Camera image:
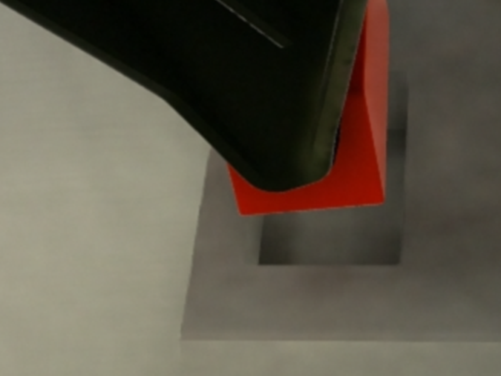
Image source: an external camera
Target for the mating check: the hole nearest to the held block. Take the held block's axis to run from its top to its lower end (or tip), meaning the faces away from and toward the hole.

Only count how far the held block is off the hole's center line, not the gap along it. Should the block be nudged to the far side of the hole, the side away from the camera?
Yes
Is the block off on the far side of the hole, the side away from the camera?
No
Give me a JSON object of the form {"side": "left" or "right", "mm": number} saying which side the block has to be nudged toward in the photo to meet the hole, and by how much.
{"side": "right", "mm": 1}
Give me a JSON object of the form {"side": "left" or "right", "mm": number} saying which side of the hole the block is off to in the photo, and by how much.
{"side": "left", "mm": 1}
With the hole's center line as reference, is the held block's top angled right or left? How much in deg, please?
5° left
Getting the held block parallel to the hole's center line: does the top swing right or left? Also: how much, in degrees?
5° right
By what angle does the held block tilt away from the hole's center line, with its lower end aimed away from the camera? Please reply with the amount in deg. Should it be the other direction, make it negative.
-1
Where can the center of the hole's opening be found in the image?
(330, 163)
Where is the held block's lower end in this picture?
(318, 114)
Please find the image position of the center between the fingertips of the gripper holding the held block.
(350, 49)
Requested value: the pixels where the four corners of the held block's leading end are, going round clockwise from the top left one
(258, 32), (389, 19), (385, 205), (239, 218)
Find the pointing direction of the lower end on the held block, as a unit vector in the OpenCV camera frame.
[0.19, 0.73, 0.65]
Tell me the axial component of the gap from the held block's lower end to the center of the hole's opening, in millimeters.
19
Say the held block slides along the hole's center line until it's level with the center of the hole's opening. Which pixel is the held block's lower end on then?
(325, 193)
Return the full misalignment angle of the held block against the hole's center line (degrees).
5
